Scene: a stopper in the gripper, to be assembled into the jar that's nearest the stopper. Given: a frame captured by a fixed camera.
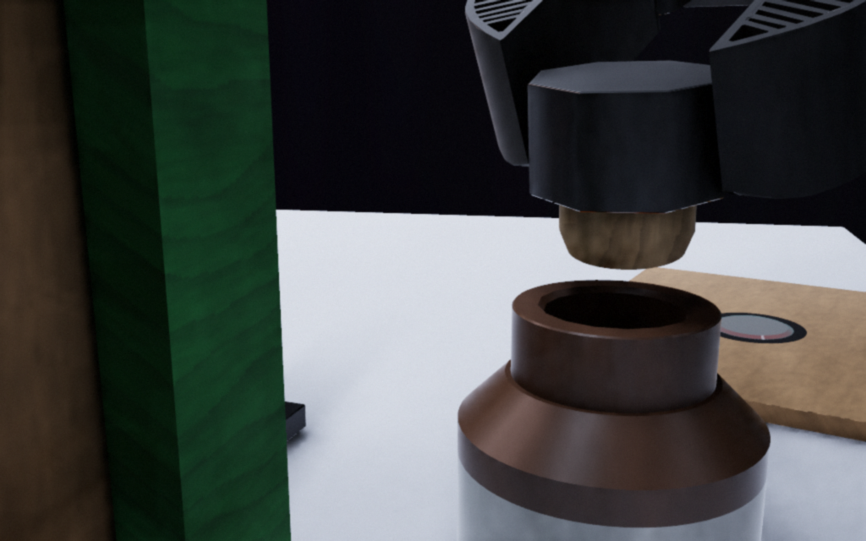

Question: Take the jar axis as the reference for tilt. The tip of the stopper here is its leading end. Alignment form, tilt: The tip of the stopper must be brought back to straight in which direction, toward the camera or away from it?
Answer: The tip must be brought back 7° toward the camera.

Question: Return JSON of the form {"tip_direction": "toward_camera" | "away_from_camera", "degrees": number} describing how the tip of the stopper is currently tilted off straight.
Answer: {"tip_direction": "away_from_camera", "degrees": 7}

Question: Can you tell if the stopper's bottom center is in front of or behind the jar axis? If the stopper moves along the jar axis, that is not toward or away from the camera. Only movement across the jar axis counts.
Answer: Behind

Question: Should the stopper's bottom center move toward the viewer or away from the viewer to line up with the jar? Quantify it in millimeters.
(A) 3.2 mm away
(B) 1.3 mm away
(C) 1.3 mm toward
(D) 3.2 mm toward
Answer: D

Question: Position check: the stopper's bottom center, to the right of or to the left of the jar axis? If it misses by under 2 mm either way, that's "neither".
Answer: neither

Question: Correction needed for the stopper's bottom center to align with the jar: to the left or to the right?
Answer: Left

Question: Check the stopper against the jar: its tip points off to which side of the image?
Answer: Right

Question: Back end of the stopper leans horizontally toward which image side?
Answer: Left

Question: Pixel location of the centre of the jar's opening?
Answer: (614, 305)

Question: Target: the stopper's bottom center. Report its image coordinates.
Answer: (625, 250)

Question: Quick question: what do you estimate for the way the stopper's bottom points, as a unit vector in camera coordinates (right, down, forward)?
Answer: [0.06, 0.94, 0.35]

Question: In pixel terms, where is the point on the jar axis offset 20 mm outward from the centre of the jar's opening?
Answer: (620, 185)

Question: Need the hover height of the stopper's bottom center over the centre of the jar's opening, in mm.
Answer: 8.7

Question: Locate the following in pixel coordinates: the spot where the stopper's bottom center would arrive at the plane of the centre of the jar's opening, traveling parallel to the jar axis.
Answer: (623, 300)
